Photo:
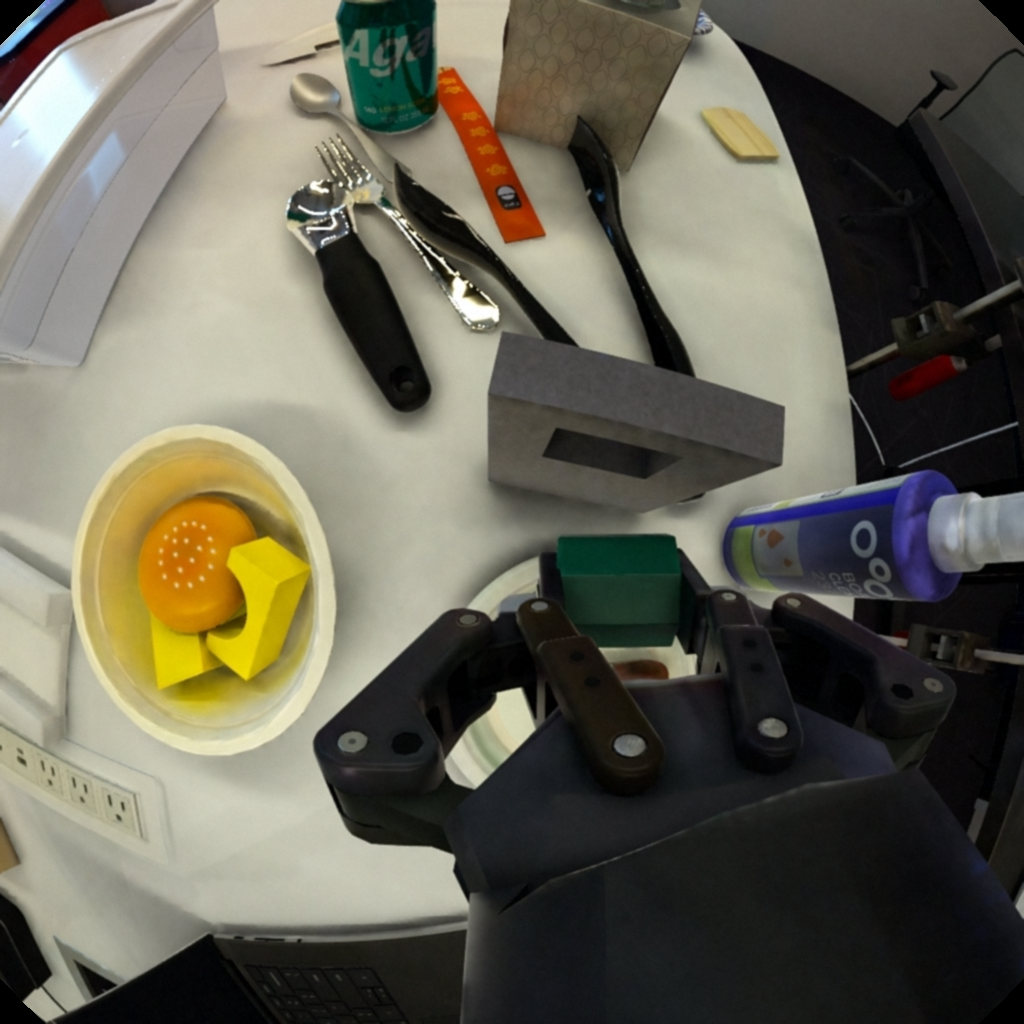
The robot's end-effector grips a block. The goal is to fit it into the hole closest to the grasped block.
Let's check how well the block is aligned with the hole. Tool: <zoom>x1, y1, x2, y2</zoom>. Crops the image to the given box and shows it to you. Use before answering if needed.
<zoom>510, 380, 810, 680</zoom>
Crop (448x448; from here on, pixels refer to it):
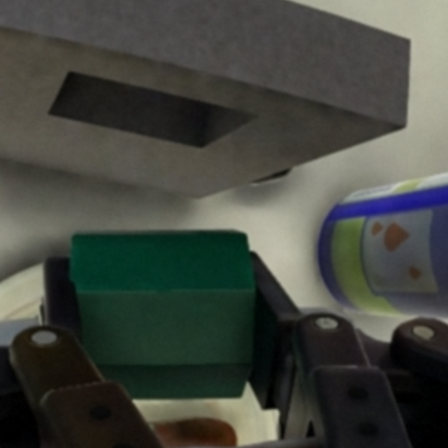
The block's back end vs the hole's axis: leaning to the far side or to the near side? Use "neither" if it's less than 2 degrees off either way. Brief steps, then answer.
If it were straight, the block would be seen about 84° from end-on
It's seen about 93° from end-on
Its back end leans 93 - 84 = 9° to the far side, so its leading end points to the near side
Final answer: far side
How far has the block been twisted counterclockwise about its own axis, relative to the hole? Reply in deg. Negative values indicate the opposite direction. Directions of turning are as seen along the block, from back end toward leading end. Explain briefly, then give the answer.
Across its leading end, its midline runs from [73, 232] to [241, 230]
Matched to the hole, that would run from [73, 233] to [237, 230]
So it's rolled about 11° counterclockwise
Final answer: 11
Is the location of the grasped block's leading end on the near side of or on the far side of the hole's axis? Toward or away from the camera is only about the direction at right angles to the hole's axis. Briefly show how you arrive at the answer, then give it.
Leading end at [157, 231], hole at [144, 114]
Gap along the axis ≈ 24.6 mm
Pushed straight in, it lands at [174, 130]
Its miss has a component of 10.9 px to the far side
Scale that way ≈ 1.09 px/mm
Offset = 10.9 / 1.09 = 10.0 mm
Final answer: far side
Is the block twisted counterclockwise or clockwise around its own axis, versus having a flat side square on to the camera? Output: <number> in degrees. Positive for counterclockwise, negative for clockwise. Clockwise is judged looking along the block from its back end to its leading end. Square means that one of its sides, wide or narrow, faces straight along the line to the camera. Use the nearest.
-4
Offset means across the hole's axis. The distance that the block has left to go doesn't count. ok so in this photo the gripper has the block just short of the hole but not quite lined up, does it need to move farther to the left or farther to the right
farther to the left
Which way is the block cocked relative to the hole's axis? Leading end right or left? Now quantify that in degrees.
10 degrees left
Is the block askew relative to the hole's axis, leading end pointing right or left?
left
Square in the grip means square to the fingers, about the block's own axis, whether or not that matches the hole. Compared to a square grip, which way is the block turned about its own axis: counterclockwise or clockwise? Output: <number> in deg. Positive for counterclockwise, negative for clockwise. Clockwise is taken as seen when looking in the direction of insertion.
7
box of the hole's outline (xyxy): [47, 70, 260, 148]
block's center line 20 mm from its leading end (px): [157, 316]
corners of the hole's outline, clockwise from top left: [68, 70], [260, 115], [201, 148], [47, 114]
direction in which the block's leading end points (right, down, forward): [-0.01, -1.00, -0.01]
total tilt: 14 degrees
